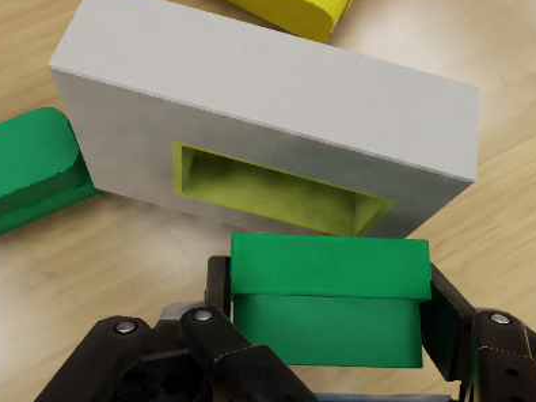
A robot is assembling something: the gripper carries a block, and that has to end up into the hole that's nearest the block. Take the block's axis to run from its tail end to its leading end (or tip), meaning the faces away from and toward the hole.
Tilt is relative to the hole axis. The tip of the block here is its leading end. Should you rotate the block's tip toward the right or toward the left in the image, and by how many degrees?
Toward the right, 11.3°
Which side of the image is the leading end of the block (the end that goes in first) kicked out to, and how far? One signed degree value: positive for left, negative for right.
11.3°
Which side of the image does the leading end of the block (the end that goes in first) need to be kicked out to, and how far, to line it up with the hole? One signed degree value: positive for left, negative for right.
-11.3°
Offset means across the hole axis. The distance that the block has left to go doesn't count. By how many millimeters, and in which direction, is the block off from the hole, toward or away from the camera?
6.8 mm away from the camera
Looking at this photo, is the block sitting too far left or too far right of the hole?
It's sitting too far right.
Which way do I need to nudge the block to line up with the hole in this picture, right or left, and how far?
Left, 19.3 mm
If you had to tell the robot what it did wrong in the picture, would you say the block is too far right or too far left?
I'd say it's too far right.
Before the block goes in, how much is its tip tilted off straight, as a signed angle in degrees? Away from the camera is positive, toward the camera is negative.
-9.8°
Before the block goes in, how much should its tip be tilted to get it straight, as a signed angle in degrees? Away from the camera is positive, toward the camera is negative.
+9.8°
